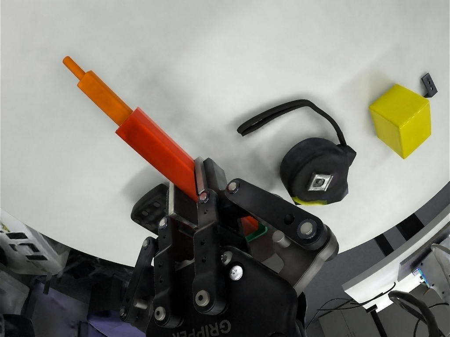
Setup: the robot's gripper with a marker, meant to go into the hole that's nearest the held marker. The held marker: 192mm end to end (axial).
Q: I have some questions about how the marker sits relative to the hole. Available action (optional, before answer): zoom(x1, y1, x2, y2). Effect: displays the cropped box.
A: zoom(210, 200, 310, 300)
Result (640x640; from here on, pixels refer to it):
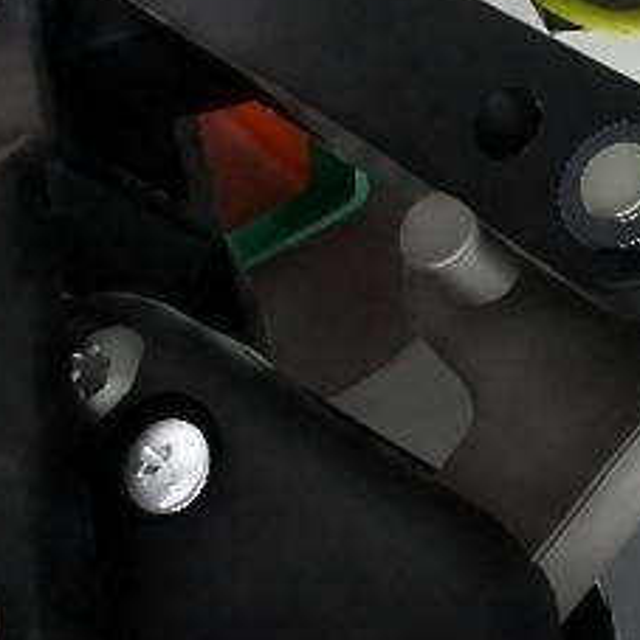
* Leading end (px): [247, 171]
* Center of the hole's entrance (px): [275, 174]
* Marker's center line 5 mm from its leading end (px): [227, 155]
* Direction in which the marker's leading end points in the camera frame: [0.62, 0.62, 0.48]
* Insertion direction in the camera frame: [0.60, 0.59, 0.54]
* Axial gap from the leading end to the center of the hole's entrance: 2 mm
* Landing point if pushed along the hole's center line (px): [257, 179]
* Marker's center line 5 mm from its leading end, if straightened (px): [228, 156]

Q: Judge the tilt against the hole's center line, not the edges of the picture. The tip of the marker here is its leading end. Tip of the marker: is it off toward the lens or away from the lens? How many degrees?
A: Toward the lens, 4°

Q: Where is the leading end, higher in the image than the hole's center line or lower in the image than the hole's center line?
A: Lower

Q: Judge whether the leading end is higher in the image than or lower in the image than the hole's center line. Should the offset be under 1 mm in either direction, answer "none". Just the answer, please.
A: Lower

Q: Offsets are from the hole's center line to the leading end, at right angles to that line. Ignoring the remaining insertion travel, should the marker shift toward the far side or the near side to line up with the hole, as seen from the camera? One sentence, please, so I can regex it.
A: It should shift toward the near side.
